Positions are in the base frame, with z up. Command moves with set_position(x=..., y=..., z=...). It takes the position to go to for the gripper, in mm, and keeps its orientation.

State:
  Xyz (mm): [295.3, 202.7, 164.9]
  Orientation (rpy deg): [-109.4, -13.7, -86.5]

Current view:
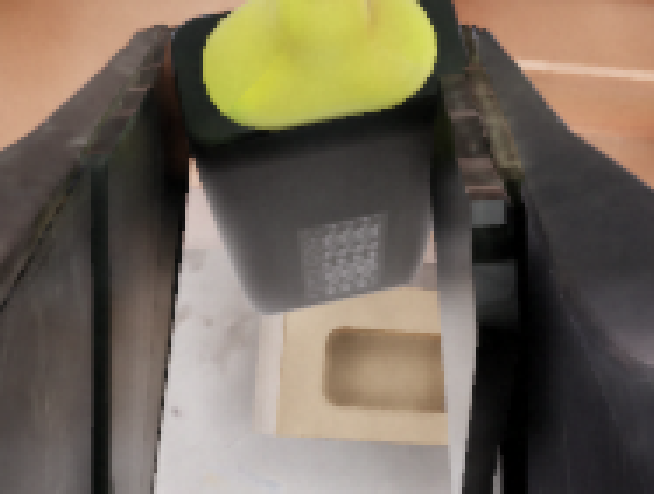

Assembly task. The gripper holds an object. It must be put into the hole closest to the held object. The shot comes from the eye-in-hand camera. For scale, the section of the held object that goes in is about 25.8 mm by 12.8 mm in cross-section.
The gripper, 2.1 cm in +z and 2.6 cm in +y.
set_position(x=295.3, y=228.7, z=185.9)
